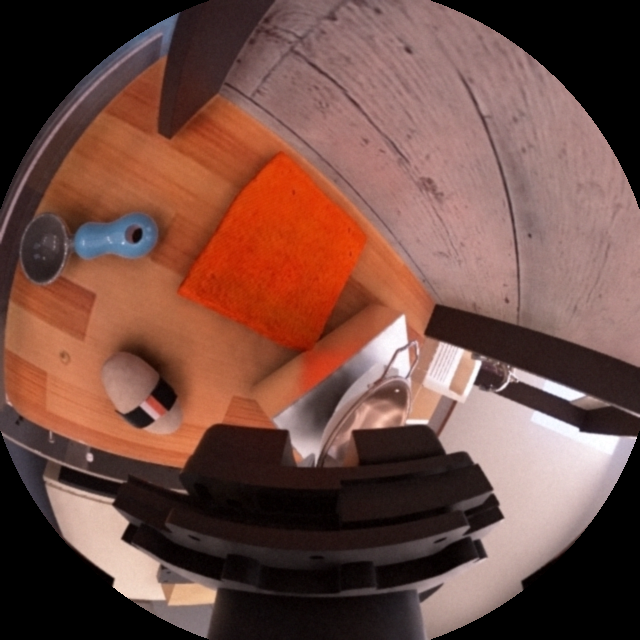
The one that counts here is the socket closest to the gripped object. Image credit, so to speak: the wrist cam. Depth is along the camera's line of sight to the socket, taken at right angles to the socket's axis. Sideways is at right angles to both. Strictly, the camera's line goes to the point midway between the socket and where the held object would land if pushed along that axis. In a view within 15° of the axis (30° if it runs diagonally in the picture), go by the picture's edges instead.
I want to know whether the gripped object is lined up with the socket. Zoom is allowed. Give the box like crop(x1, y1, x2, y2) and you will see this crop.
crop(250, 310, 480, 540)
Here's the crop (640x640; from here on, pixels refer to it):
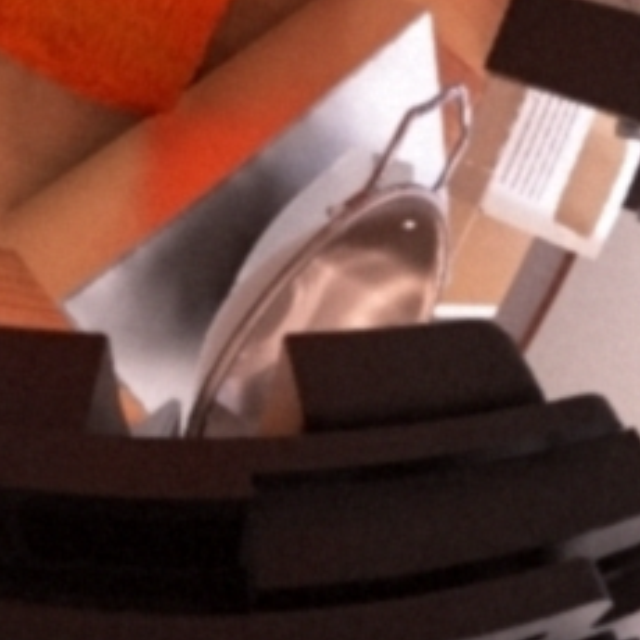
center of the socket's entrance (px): [327, 278]
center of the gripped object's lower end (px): [261, 313]
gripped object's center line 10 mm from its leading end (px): [286, 330]
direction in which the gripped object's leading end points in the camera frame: [-0.63, -0.21, 0.75]
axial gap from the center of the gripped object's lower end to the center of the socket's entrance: 3.8 mm
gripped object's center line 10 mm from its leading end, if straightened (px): [284, 332]
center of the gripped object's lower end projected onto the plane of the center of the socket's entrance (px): [252, 306]
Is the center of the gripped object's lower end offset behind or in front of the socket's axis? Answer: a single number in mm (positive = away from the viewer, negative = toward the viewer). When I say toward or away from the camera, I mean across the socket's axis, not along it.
-24.8
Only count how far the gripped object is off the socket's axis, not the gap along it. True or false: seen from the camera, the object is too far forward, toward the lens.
True
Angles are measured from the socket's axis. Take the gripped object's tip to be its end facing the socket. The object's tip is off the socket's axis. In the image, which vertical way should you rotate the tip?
Up
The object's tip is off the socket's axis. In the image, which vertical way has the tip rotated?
Down
